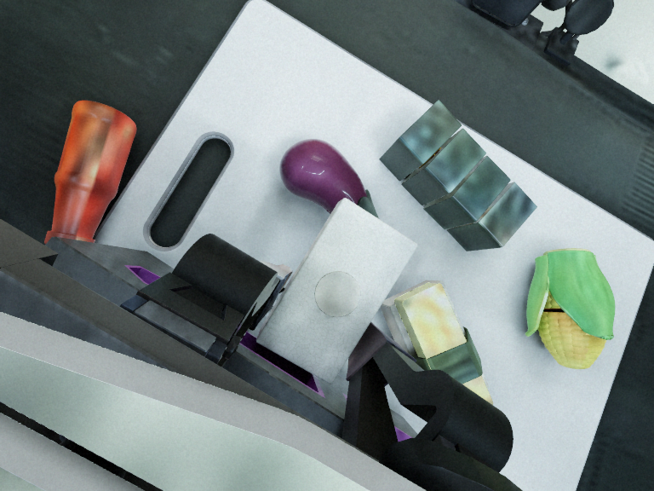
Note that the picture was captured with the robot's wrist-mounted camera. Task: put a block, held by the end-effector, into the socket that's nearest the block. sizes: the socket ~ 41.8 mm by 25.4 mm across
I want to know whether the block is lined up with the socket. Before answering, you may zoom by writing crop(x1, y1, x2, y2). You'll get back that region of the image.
crop(170, 150, 440, 420)
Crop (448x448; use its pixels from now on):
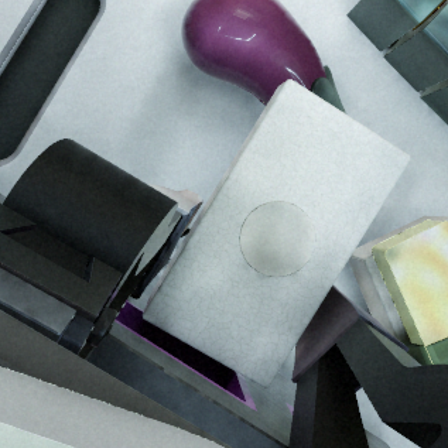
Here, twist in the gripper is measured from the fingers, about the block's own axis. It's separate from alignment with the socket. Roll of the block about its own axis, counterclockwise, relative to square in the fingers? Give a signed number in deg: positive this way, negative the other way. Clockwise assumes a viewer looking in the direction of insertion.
-0.2
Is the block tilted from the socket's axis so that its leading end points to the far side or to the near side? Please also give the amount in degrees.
9.9° to the far side
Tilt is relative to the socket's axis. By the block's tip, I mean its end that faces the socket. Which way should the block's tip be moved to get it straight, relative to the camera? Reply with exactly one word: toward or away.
toward
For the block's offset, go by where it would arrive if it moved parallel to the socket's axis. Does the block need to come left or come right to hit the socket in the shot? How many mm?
Left, 5.3 mm
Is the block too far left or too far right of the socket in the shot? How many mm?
Right, 5.3 mm
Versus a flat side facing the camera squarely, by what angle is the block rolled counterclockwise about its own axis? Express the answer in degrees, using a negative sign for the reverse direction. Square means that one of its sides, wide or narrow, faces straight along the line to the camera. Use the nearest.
10.7
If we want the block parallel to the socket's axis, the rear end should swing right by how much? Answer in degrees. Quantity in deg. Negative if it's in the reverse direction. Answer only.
1.1
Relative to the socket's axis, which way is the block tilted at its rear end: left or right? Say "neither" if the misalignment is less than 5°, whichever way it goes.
neither
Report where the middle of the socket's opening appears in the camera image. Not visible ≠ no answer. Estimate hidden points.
(178, 345)
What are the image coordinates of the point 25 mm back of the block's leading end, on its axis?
(253, 261)
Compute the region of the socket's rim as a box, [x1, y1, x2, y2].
[108, 296, 246, 402]
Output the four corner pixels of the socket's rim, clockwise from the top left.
(119, 296), (235, 371), (246, 402), (108, 314)
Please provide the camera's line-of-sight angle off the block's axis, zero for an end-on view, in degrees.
70.2
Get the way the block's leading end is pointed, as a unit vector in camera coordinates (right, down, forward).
[-0.53, 0.85, 0.01]
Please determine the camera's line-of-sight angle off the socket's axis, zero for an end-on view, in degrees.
78.0
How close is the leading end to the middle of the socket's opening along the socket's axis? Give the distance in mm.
5.8 mm
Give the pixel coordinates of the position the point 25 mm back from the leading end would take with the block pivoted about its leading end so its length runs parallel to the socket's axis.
(255, 261)
